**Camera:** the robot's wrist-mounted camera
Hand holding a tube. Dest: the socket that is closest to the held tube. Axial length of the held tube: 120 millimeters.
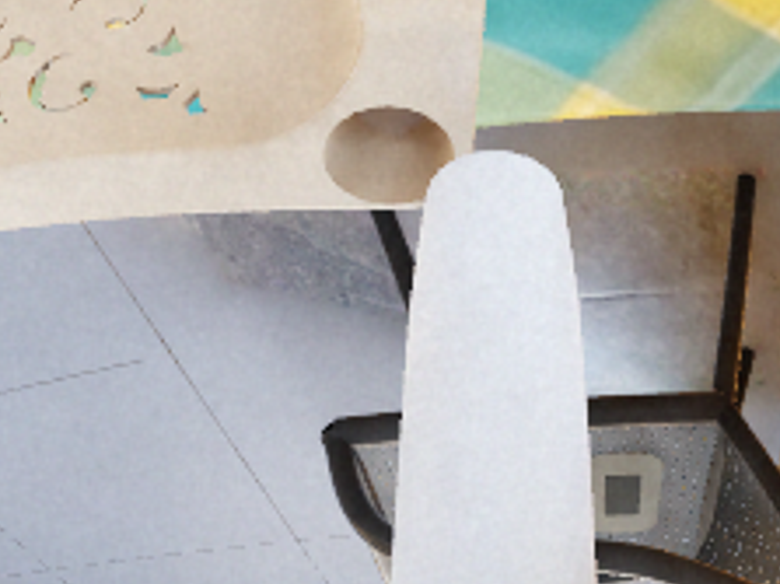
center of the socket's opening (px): (388, 156)
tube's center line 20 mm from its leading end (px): (494, 326)
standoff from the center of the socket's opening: 13.6 mm
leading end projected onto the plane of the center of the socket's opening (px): (493, 131)
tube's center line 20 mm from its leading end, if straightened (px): (495, 326)
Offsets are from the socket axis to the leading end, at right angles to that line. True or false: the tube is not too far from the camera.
True
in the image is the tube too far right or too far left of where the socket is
too far right
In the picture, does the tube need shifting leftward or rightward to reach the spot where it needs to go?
It needs shifting leftward.
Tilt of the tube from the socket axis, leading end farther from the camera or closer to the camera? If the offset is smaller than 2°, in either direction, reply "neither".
neither
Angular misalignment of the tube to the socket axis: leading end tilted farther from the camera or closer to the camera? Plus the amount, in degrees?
0.1° closer
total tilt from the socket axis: 0.3°
